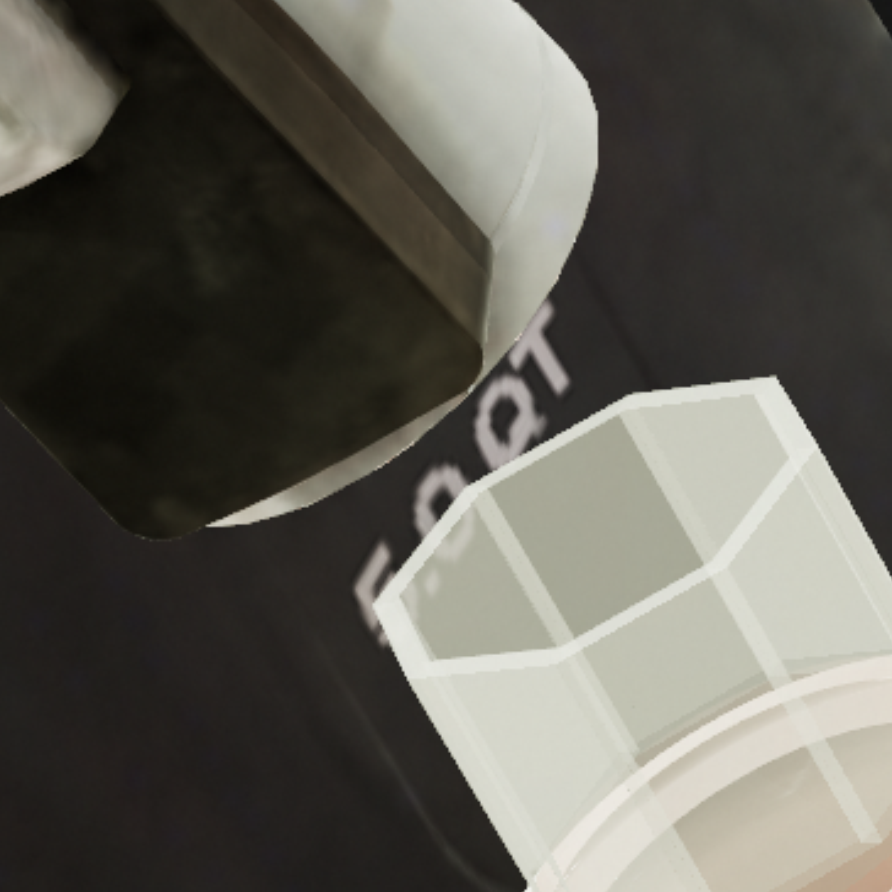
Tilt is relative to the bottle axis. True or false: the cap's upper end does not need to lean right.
false
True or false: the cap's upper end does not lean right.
true
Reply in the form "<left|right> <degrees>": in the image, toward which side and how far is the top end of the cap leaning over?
left 11.3
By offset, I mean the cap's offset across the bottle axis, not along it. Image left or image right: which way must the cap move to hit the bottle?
Image right
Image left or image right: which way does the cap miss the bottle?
Image left
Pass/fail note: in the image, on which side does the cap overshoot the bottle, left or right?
Left
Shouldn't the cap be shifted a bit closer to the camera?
No
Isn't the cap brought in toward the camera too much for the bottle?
Yes
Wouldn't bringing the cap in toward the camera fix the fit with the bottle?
No
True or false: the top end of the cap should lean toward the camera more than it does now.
False
